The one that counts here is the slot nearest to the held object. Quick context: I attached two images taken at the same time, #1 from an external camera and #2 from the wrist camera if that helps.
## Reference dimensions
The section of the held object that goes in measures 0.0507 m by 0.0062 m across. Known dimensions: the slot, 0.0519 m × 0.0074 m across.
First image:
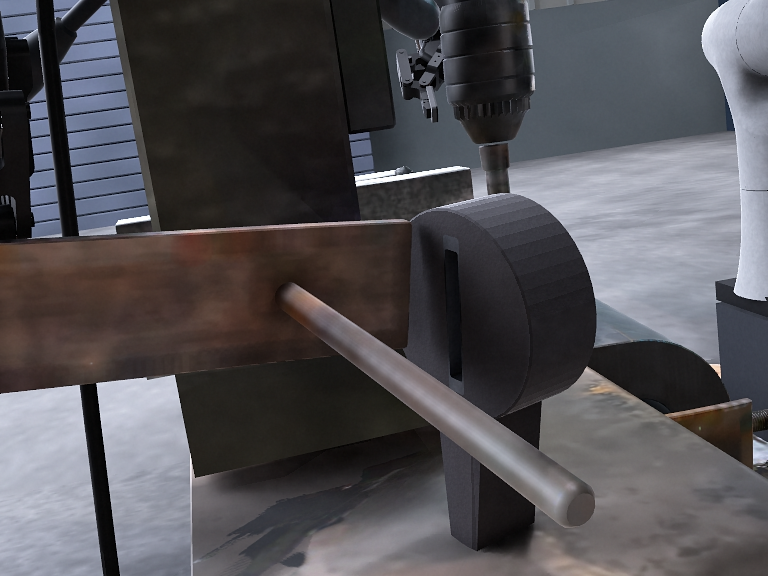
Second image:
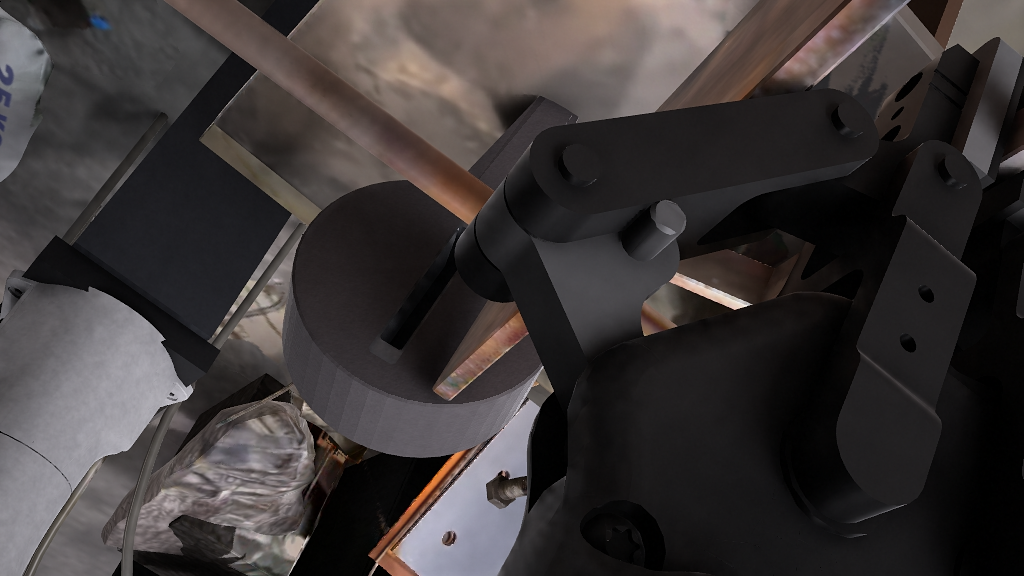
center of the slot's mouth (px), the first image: (453, 316)
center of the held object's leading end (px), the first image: (407, 284)
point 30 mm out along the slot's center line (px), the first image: (390, 336)
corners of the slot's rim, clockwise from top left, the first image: (444, 248), (457, 252), (462, 382), (450, 376)
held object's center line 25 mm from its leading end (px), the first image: (348, 289)
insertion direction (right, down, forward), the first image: [0.80, -0.23, 0.55]
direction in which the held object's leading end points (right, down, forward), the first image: [0.90, -0.08, 0.43]
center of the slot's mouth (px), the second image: (432, 284)
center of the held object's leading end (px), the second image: (480, 330)
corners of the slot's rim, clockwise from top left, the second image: (460, 224), (480, 236), (400, 350), (378, 338)
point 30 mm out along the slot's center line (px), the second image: (454, 223)
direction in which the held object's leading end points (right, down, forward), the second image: [-0.37, 0.39, 0.84]
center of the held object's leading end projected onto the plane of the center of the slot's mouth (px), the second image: (476, 340)
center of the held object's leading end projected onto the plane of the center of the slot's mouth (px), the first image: (419, 280)
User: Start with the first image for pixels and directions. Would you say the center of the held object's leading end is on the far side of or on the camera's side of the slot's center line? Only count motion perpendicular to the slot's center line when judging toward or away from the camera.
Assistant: far side
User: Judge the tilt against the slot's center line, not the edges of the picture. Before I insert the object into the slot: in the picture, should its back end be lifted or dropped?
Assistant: Dropped
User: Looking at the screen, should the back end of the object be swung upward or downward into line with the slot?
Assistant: downward
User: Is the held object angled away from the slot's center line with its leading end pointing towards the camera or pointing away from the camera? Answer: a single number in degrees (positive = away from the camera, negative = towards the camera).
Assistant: -7
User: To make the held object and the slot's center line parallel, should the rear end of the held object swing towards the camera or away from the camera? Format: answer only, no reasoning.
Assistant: towards
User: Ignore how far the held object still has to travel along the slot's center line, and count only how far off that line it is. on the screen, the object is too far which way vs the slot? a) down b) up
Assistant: b
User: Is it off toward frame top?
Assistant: Yes
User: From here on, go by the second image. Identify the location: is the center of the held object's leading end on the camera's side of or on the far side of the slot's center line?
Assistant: camera's side
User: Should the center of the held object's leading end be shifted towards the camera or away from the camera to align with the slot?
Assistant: away
